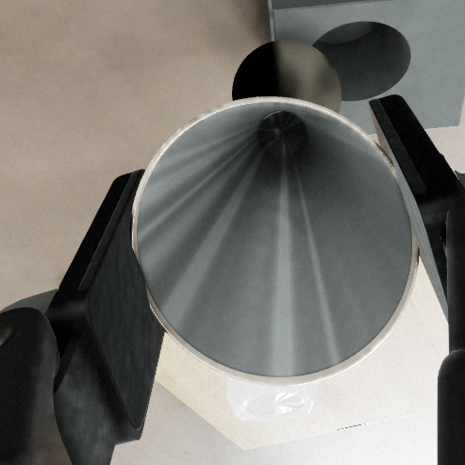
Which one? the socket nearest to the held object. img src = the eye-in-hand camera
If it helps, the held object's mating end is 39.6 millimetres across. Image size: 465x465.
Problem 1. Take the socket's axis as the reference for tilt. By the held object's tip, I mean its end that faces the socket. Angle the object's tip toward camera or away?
toward
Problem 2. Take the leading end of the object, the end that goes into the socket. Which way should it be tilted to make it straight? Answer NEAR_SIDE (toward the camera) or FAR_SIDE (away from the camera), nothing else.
NEAR_SIDE
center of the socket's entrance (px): (357, 63)
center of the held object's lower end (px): (286, 93)
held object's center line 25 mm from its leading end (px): (284, 110)
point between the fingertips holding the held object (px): (269, 174)
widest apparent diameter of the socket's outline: 108 px
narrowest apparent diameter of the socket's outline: 78 px
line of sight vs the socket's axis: 45 degrees
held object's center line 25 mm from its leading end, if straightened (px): (294, 149)
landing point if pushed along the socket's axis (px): (282, 67)
